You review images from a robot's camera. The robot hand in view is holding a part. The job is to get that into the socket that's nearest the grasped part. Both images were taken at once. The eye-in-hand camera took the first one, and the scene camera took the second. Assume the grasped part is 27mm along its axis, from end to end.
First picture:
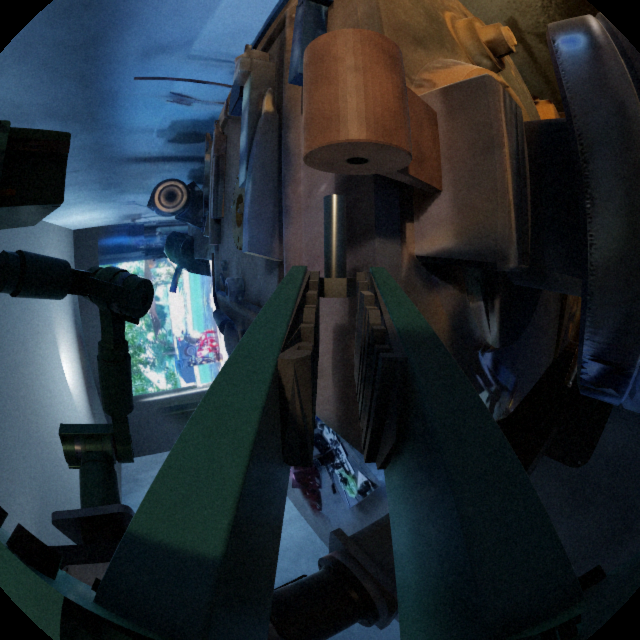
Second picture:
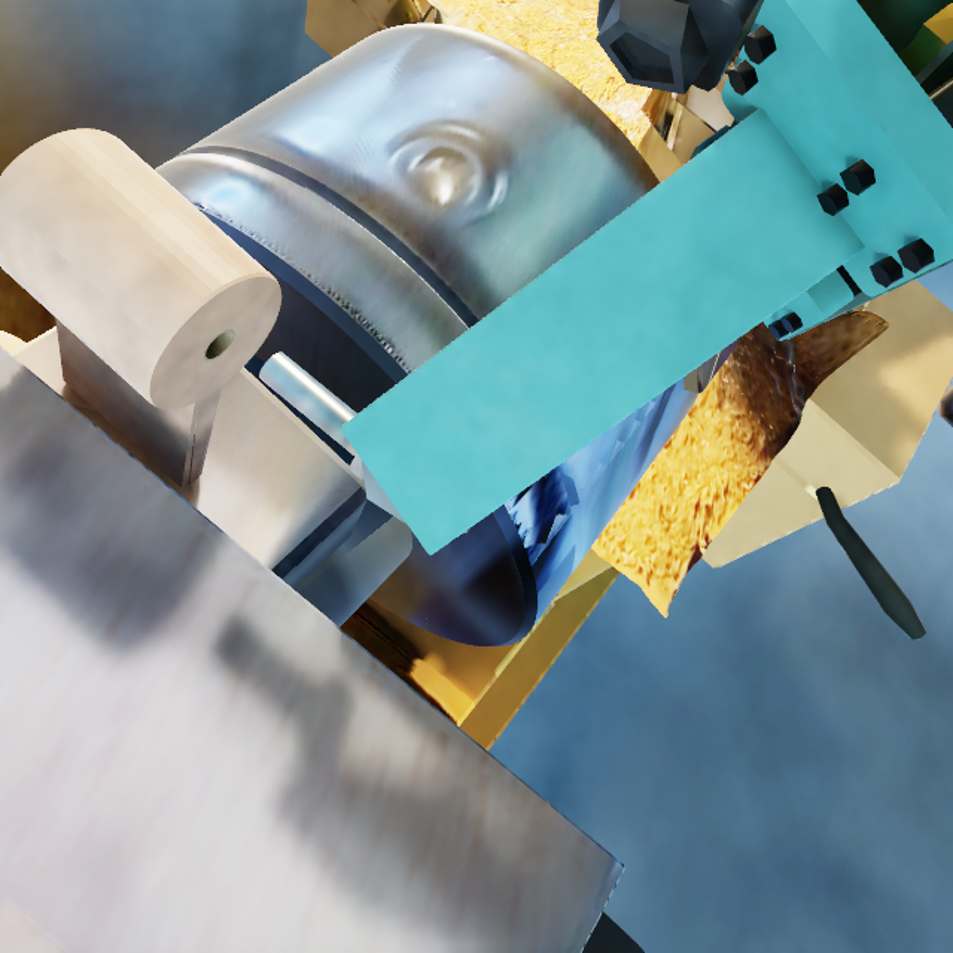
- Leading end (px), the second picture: [271, 365]
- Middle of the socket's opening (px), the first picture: [357, 160]

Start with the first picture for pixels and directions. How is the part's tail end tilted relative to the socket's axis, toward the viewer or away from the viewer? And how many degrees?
3° toward

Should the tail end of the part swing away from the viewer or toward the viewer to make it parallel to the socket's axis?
Away
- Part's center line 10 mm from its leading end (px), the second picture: [315, 402]
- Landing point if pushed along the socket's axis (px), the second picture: [219, 319]
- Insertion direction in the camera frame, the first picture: [-0.01, -0.97, -0.23]
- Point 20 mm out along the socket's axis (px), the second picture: [299, 417]
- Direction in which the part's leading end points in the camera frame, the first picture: [-0.01, -0.98, -0.19]
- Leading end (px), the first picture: [334, 197]
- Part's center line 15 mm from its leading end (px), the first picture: [335, 251]
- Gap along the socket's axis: 12.2 mm
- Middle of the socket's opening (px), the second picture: [219, 345]

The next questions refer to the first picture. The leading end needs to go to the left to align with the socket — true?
No

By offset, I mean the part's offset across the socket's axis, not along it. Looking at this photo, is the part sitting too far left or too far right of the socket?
It's sitting too far left.
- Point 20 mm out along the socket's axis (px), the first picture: [358, 226]

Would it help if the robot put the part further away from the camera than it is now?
Yes

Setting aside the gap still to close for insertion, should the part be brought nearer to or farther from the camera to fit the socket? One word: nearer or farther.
farther
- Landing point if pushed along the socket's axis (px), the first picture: [334, 155]
